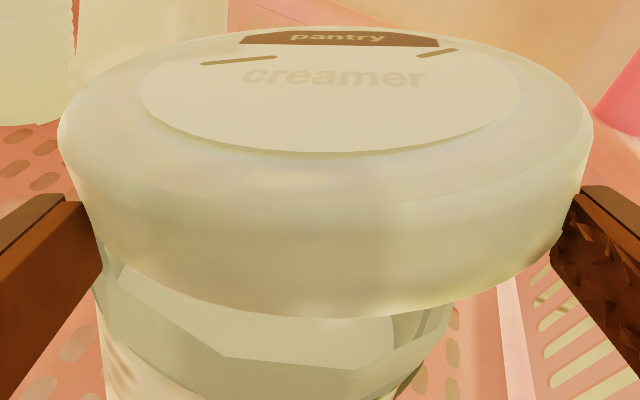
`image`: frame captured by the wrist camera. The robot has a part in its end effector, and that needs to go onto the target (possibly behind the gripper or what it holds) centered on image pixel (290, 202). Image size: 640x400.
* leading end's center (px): (326, 155)
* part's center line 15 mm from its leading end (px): (325, 83)
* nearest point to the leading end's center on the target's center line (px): (306, 151)
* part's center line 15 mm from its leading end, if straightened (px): (350, 89)
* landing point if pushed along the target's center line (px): (308, 205)

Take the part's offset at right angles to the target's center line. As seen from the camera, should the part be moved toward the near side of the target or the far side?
near

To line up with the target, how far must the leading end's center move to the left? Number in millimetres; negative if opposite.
4.0

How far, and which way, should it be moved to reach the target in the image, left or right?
4.0 mm left

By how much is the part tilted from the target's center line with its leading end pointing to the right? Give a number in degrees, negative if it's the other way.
18

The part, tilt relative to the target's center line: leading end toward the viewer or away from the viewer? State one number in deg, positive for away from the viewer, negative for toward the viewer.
-3

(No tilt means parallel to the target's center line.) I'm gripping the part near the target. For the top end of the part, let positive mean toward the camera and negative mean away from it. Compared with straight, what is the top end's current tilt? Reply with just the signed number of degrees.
-3
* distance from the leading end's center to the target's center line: 4.2 mm
